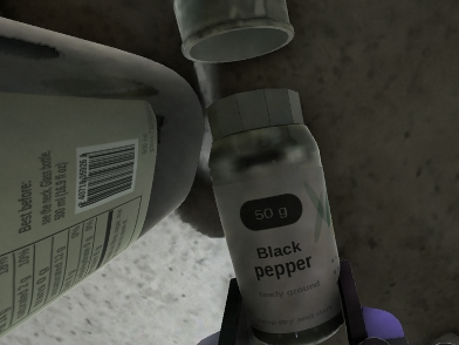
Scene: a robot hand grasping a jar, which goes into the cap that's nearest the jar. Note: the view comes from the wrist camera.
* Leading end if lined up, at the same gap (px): [253, 104]
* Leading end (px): [253, 103]
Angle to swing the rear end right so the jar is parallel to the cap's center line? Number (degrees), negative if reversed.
1.4
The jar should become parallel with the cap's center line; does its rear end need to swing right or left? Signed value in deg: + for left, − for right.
-1.4
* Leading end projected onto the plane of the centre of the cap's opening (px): [239, 44]
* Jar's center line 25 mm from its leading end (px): [266, 166]
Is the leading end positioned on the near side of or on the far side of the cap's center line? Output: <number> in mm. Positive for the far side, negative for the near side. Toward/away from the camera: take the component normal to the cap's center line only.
-2.0
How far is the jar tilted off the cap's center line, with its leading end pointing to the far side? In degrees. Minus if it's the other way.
7.3
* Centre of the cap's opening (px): [239, 46]
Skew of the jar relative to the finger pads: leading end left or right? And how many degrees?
0.0°
